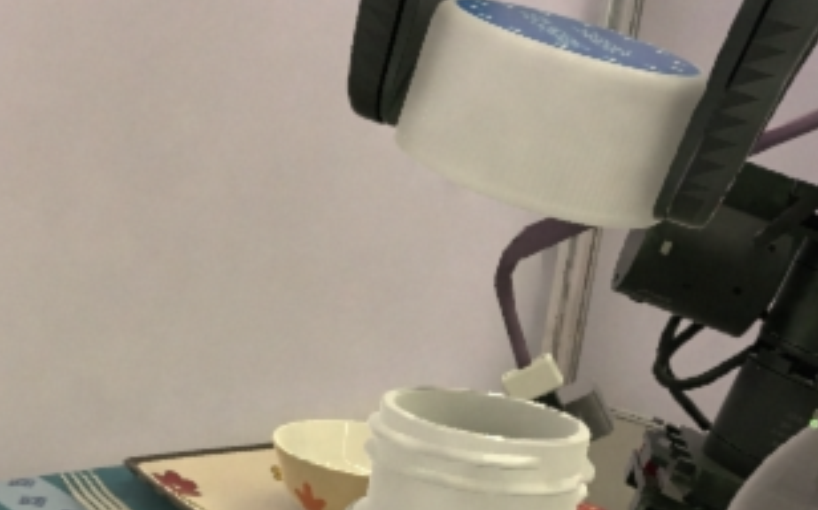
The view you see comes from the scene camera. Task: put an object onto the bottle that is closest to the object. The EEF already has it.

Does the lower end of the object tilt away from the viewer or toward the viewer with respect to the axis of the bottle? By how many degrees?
away, 11.9 degrees
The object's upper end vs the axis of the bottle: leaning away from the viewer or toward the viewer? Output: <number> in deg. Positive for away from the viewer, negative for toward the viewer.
-11.9
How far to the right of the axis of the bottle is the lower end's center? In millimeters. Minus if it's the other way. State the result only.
0.4
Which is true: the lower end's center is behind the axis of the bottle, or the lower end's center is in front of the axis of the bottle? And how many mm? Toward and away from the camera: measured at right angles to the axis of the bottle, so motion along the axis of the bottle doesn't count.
in front, 5.5 mm
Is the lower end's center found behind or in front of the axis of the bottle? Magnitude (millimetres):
in front, 5.5 mm
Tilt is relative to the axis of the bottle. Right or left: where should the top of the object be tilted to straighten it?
left
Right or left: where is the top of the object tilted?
right
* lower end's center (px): (525, 172)
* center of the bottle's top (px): (484, 410)
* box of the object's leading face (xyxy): [393, 124, 661, 229]
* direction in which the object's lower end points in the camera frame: [-0.23, 0.87, 0.43]
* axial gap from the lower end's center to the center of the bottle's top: 28.7 mm
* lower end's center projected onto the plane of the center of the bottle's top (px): (486, 422)
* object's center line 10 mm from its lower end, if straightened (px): (540, 80)
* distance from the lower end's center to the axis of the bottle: 5.5 mm
